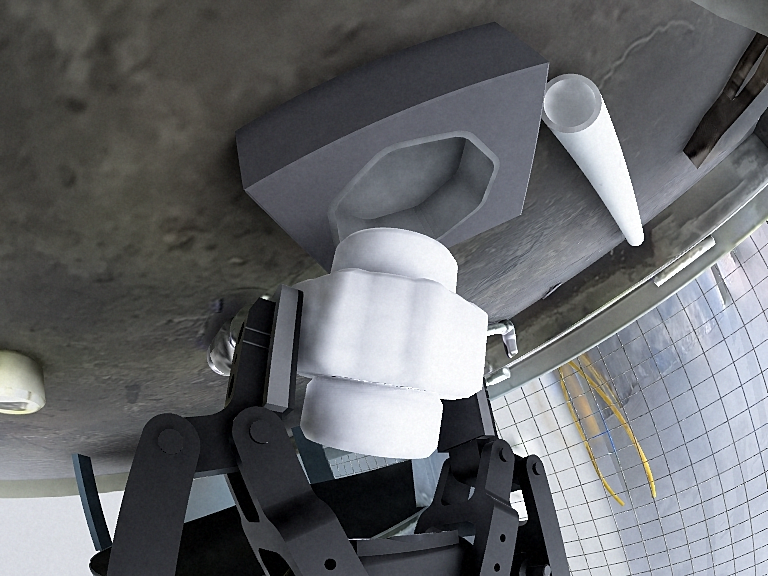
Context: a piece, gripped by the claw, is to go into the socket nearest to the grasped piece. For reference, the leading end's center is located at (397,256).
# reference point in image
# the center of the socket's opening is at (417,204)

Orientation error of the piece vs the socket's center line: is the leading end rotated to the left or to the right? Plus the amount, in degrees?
right, 30 deg

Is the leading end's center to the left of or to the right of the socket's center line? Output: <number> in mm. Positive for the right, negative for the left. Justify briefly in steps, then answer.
Leading end at (397,256), socket at (417,204)
Gap along the axis ≈ 19.3 mm
Pushed straight in, it lands at (378,215)
Its miss has a component of 40.2 px to the left
Scale that way ≈ 2.59 px/mm
Offset = 40.2 / 2.59 = 15.5 mm
So: -15.5

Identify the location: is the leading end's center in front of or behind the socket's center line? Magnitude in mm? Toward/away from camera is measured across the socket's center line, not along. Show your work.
Leading end at (397,256), socket at (417,204)
Gap along the axis ≈ 19.3 mm
Pushed straight in, it lands at (378,215)
Its miss has a component of 8.7 px toward the viewer
Scale that way ≈ 1.42 px/mm
Offset = 8.7 / 1.42 = 6.1 mm
So: in front, 6.1 mm
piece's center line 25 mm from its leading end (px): (386,324)
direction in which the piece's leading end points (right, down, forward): [0.15, -0.93, 0.34]
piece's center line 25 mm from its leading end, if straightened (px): (425,318)
